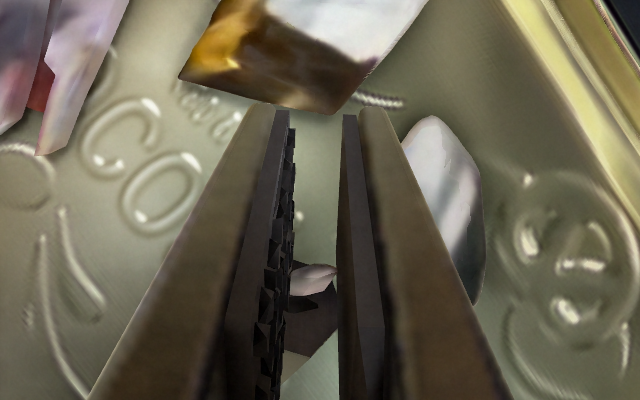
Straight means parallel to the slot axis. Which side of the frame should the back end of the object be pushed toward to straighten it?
Right

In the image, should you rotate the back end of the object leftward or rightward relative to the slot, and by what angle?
Rightward, 6°

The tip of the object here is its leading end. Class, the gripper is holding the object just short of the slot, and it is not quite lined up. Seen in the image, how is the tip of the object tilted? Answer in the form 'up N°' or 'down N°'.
up 8°

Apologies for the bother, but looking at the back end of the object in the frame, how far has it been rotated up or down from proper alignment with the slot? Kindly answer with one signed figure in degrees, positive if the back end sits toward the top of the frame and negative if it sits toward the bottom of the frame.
-8°

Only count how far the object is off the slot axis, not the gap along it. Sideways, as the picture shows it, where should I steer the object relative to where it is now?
Further left

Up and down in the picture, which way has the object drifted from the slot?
Up

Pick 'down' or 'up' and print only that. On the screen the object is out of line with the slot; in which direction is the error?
up

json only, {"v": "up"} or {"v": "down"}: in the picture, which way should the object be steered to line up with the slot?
{"v": "down"}
